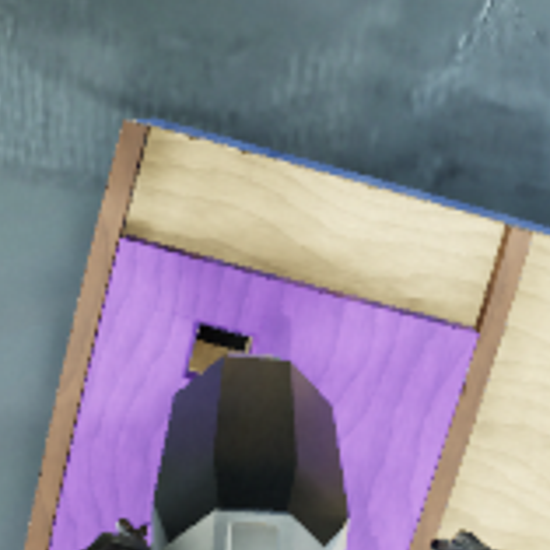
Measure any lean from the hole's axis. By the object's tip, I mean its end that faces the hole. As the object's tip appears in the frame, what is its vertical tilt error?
Tip tilted up
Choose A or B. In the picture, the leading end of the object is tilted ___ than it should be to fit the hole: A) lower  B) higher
B
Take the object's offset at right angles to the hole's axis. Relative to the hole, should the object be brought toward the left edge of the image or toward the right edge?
It should be brought toward the left edge.
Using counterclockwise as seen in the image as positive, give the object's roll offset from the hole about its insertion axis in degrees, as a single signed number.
11
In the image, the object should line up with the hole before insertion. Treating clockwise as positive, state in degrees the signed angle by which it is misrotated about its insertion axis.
-11°
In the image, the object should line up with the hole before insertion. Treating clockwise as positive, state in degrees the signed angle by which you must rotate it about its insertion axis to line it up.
+11°
